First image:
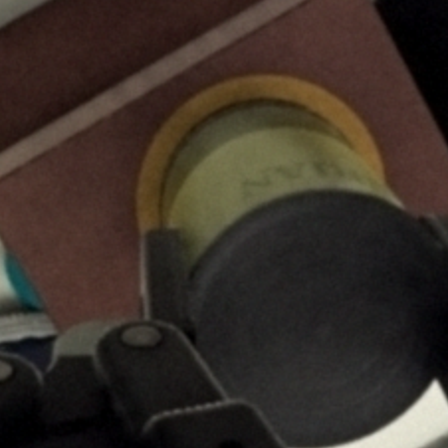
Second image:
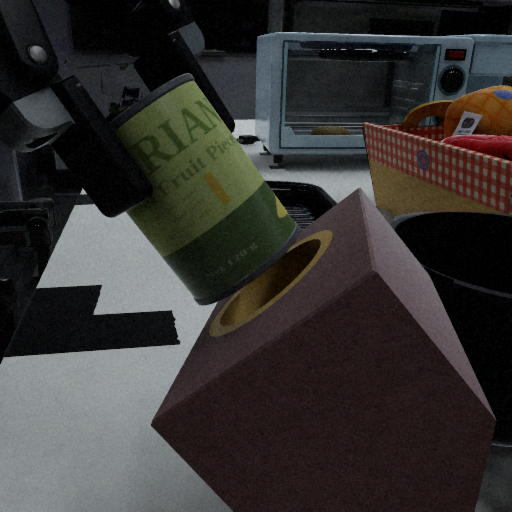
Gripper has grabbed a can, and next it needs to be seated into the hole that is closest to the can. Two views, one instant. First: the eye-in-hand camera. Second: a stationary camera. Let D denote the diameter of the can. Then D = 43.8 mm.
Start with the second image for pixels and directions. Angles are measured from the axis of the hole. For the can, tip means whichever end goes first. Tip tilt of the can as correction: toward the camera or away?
As correction, the tip should be tilted 4° toward the camera.
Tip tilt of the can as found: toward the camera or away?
As found, the tip is tilted 4° away from the camera.
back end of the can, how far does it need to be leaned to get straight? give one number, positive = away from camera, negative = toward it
+4°
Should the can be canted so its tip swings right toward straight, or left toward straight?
Right
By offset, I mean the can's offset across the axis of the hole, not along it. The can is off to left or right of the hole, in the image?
Left
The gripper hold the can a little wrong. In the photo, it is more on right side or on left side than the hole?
Left side
